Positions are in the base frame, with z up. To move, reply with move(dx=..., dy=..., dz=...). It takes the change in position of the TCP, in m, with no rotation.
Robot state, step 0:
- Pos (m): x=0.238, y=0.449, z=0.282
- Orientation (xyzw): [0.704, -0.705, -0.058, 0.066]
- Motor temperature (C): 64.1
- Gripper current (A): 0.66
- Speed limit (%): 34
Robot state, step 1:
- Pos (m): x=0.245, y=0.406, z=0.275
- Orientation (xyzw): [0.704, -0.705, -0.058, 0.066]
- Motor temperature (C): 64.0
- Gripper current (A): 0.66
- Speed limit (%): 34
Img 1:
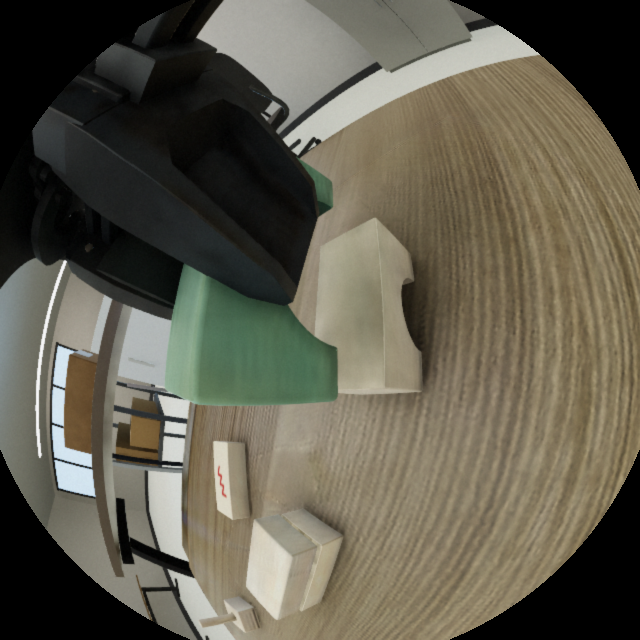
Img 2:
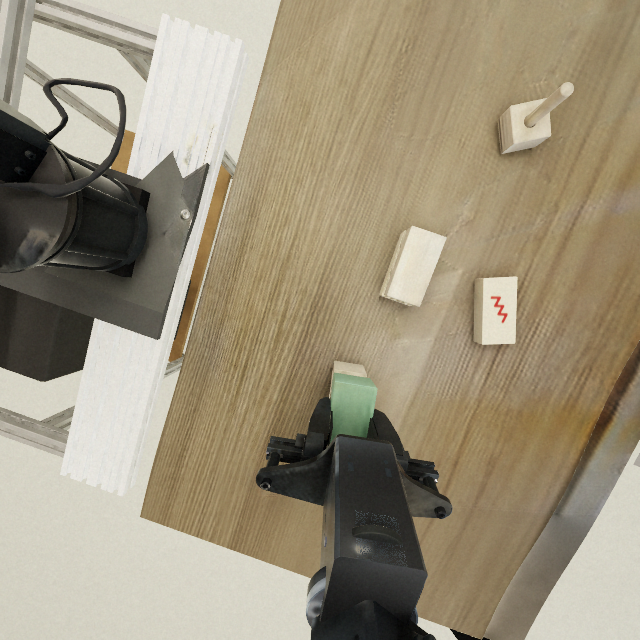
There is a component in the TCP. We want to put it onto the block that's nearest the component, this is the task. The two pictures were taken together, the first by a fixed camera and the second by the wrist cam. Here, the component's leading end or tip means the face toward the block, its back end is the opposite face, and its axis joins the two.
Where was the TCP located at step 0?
x=0.238, y=0.449, z=0.282
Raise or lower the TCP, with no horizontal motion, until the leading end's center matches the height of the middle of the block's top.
move(dx=0.000, dy=0.000, dz=-0.022)
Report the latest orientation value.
[0.704, -0.705, -0.058, 0.066]
